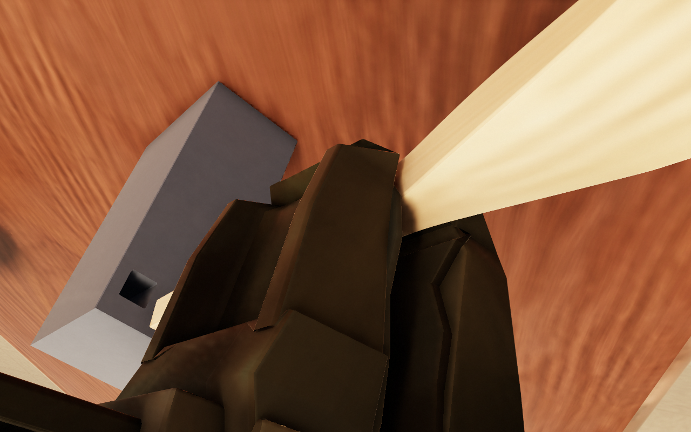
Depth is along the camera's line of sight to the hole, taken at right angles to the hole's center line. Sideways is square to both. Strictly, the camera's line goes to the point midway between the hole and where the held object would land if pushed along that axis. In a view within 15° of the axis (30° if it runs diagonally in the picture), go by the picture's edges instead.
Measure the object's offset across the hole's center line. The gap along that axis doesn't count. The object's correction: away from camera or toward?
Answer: Away from the camera.
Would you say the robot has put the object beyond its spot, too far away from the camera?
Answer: No
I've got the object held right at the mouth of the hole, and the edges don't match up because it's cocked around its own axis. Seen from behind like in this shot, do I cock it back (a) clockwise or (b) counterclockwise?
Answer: a
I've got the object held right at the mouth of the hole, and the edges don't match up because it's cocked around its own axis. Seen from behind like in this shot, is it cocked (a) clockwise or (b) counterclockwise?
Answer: b
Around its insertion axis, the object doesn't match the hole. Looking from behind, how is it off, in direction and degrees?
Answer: Counter-clockwise by 9°
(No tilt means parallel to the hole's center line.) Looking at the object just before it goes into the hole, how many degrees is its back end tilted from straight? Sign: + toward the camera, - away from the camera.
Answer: -2°
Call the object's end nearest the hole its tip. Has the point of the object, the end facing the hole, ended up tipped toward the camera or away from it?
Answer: Toward the camera
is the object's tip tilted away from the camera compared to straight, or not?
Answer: no
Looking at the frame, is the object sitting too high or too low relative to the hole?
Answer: Too low
